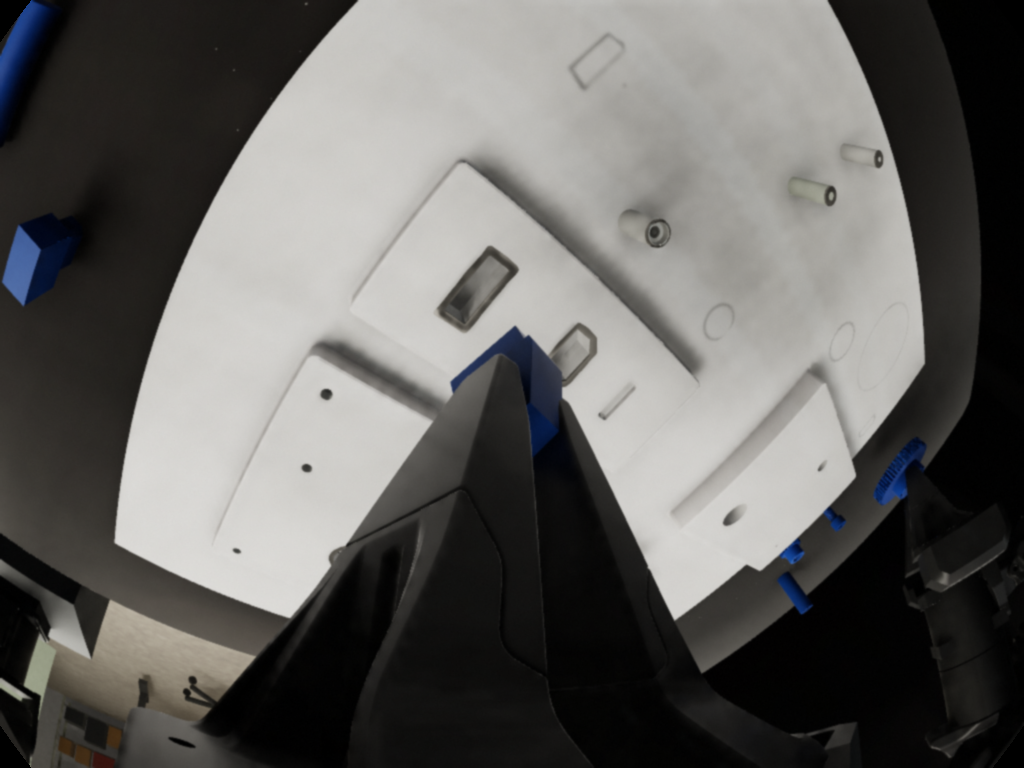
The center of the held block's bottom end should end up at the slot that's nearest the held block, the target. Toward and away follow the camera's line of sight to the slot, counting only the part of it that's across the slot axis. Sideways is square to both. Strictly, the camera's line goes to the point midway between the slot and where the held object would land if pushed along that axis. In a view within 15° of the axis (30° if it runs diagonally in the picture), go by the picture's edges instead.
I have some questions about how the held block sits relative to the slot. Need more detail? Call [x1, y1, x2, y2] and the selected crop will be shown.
[370, 190, 610, 430]
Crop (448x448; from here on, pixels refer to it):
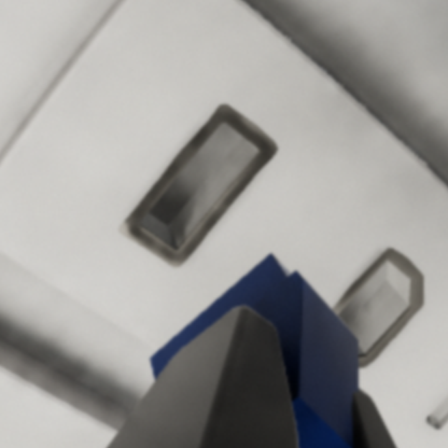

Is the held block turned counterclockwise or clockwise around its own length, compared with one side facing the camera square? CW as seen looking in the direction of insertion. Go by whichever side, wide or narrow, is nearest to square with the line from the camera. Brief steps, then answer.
Across its leading end, its midline runs from (168, 375) to (289, 272)
Square to the camera, that would run from (154, 356) to (302, 293)
So it's rolled about 20° counterclockwise
Answer: counterclockwise

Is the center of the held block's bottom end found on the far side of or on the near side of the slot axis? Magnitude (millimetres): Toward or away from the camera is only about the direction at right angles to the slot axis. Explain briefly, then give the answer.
Leading end at (228, 324), slot at (199, 187)
Gap along the axis ≈ 29.8 mm
Pushed straight in, it lands at (188, 230)
Its miss has a component of 33.7 px to the far side
Scale that way ≈ 6.34 px/mm
Offset = 33.7 / 6.34 = 5.3 mm
Answer: 5.3 mm to the far side

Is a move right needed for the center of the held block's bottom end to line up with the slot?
yes

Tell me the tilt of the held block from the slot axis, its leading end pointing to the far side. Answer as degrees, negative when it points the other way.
+1

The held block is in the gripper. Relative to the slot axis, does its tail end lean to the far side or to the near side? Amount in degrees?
1° to the near side

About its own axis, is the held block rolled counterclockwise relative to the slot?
no

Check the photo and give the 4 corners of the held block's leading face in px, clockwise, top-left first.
(149, 358), (271, 252), (307, 291), (188, 392)

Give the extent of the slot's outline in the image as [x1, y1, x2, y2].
[137, 120, 261, 251]

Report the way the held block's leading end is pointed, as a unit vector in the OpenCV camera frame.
[-0.24, -0.50, 0.84]
